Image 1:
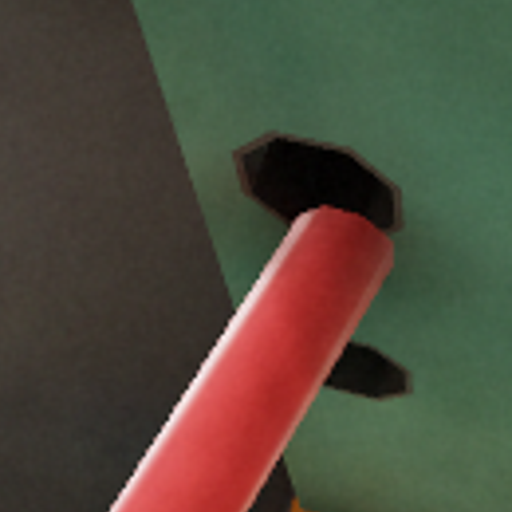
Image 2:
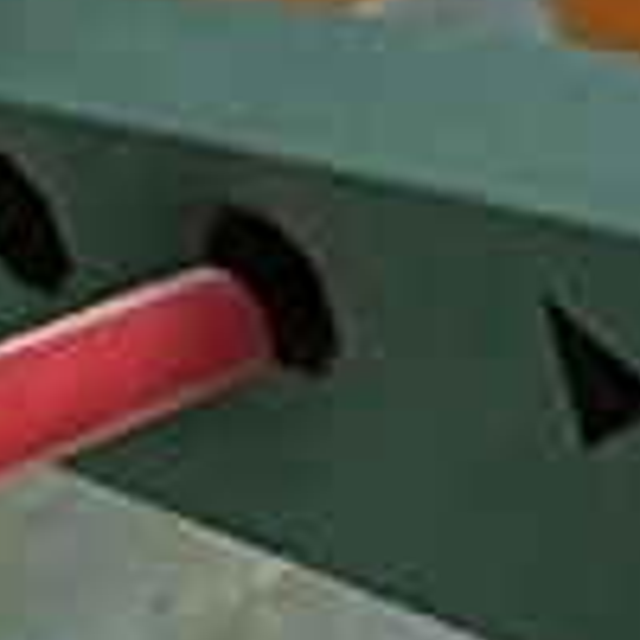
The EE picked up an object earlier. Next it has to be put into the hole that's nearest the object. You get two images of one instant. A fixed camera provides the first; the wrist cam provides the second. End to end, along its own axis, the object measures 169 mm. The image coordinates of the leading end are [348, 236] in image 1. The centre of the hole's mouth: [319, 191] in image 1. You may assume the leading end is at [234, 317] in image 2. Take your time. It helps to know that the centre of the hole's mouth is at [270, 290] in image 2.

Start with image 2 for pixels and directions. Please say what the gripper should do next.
Tilt the object's tail end 7 degrees toward the bottom of the picture and 5 degrees further from the camera, pivoting on its leading end. Move the object 5 mm nearer to the camera. Then slide it straight in.
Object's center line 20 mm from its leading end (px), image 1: [245, 430]
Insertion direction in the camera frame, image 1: [0.27, -0.89, 0.35]
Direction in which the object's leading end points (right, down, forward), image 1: [0.41, -0.84, 0.35]
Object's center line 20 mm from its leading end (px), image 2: [26, 418]
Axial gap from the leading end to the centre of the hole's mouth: 1 mm
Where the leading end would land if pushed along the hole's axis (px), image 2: [244, 310]
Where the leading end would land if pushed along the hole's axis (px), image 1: [352, 225]
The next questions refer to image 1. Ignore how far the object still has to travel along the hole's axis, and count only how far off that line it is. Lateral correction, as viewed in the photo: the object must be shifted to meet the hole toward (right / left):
Left
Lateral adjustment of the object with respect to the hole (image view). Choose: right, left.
Left
